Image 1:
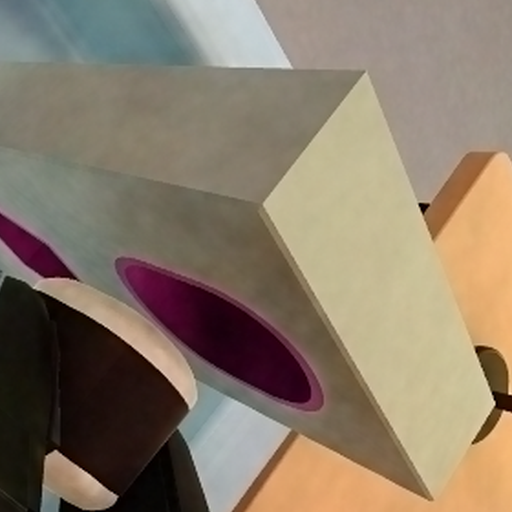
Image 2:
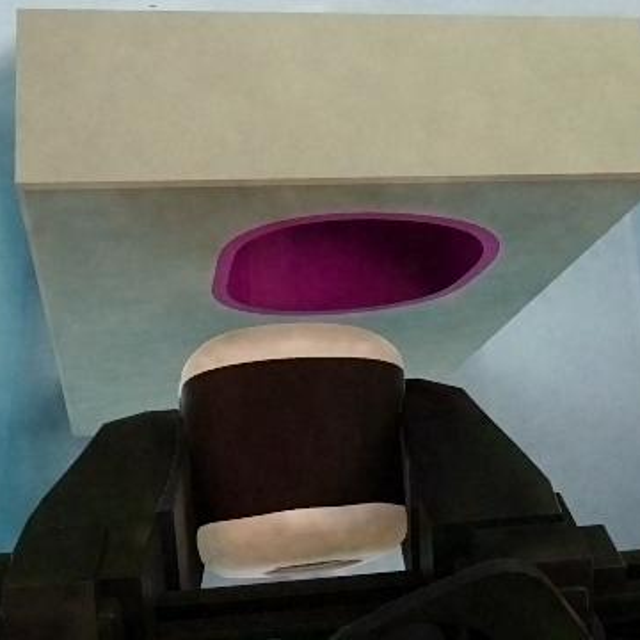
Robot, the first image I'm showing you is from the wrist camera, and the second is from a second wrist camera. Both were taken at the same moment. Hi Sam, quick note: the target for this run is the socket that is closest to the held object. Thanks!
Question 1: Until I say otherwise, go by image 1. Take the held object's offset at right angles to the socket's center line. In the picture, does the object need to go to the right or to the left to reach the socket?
It needs to go to the right.

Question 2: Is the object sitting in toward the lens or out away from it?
out

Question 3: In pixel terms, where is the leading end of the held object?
(130, 323)

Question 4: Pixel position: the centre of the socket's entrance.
(216, 335)

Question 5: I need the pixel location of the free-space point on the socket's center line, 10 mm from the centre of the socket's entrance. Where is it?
(185, 375)

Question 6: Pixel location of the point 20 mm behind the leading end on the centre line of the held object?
(66, 405)

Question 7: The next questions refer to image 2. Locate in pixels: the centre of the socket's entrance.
(349, 269)

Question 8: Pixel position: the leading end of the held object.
(282, 344)

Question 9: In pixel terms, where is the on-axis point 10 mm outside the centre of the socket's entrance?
(356, 333)

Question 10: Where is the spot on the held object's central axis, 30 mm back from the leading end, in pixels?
(299, 543)

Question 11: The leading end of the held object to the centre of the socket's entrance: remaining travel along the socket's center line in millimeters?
8.3 mm

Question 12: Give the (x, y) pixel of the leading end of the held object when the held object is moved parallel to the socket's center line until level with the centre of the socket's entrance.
(279, 293)

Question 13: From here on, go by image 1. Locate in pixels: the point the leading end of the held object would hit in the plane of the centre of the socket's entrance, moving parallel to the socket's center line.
(156, 290)
